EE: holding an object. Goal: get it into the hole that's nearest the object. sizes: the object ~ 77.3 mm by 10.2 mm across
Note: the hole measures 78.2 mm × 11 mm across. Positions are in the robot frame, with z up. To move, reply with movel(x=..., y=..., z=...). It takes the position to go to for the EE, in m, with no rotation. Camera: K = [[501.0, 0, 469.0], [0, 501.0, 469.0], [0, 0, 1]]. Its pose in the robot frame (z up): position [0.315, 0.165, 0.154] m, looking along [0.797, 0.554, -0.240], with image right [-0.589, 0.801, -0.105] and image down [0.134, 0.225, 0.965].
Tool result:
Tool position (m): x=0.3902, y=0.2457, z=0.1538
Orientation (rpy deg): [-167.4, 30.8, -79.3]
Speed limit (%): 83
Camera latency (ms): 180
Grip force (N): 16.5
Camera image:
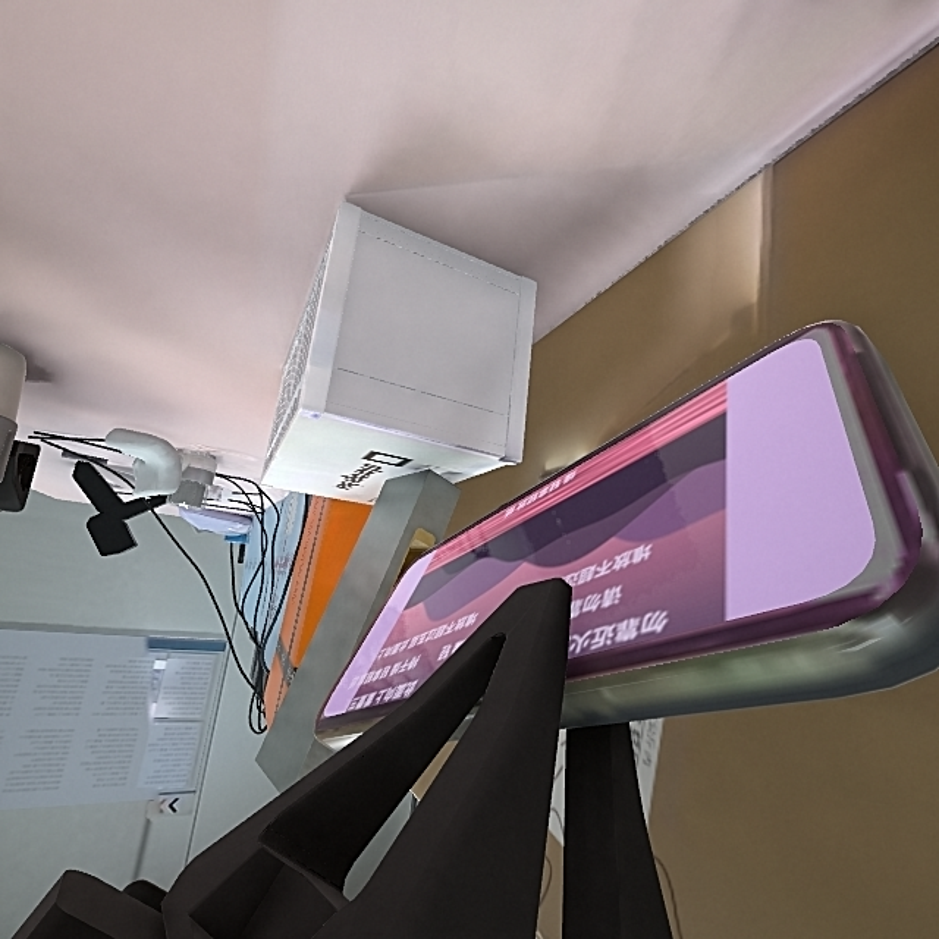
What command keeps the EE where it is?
movel(x=0.3902, y=0.2457, z=0.1538)
